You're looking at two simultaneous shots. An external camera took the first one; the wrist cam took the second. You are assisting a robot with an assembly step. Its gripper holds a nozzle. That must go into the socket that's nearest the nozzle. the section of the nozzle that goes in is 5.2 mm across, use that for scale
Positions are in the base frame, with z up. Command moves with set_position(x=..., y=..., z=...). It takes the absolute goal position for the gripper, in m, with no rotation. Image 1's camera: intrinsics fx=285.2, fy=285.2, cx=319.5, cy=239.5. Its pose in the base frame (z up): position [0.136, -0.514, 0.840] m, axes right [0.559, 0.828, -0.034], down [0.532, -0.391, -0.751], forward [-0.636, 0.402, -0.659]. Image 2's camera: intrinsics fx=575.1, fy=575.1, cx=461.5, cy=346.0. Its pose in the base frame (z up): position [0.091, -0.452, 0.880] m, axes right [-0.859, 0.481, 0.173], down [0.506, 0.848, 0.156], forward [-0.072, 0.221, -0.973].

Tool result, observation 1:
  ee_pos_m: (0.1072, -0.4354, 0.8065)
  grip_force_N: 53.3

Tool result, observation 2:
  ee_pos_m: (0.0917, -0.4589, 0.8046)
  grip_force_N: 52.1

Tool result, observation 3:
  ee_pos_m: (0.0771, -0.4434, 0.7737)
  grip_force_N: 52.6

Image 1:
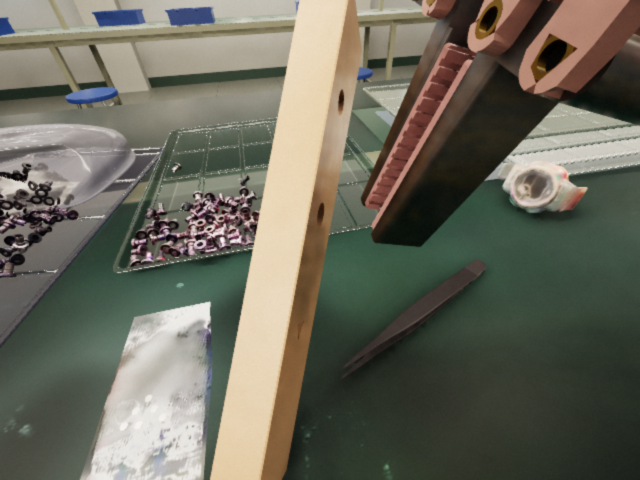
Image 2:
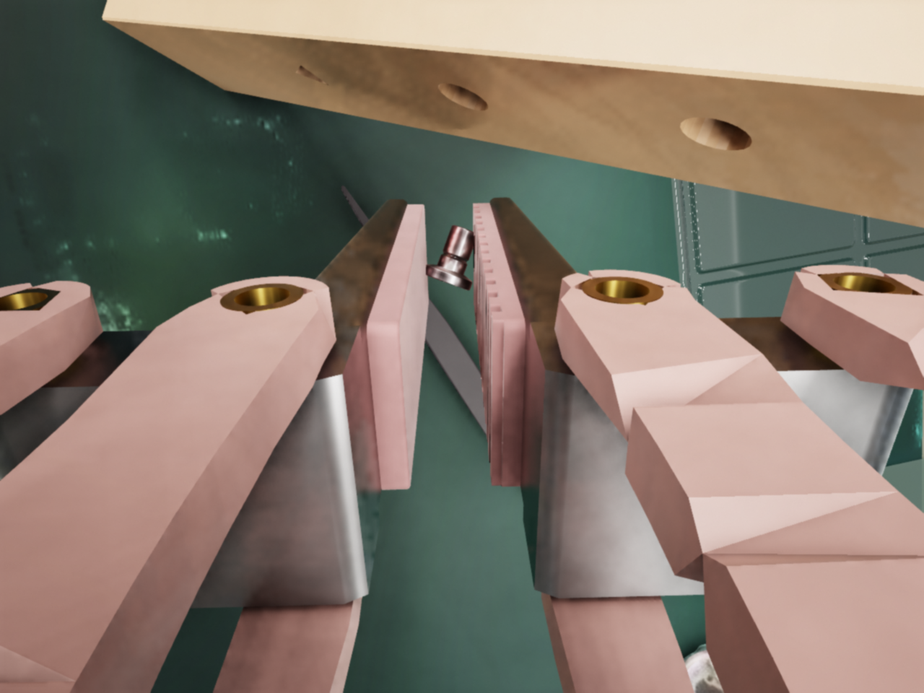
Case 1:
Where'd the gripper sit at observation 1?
(0.1072, -0.4354, 0.8065)

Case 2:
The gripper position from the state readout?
(0.0771, -0.4434, 0.7737)
